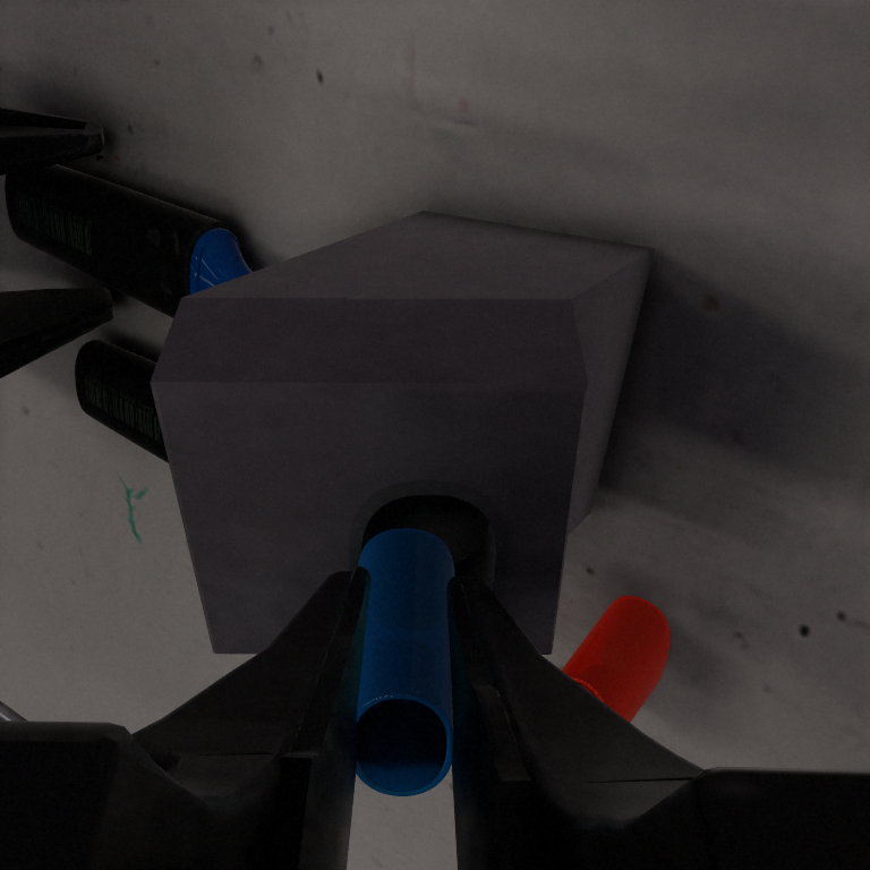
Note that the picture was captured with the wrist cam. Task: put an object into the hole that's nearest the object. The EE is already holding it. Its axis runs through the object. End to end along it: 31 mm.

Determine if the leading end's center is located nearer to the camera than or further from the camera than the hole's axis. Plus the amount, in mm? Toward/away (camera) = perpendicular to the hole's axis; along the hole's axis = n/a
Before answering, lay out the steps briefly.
Leading end at (406, 584), hole at (428, 566)
Gap along the axis ≈ 0.6 mm
Pushed straight in, it lands at (406, 582)
Its miss has a component of 15.6 px further from the camera
Scale that way ≈ 4.03 px/mm
Offset = 15.6 / 4.03 = 3.9 mm
Answer: 3.9 mm further
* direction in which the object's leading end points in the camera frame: [0.00, -0.64, 0.77]
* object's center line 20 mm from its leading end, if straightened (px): (403, 686)
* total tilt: 0 degrees
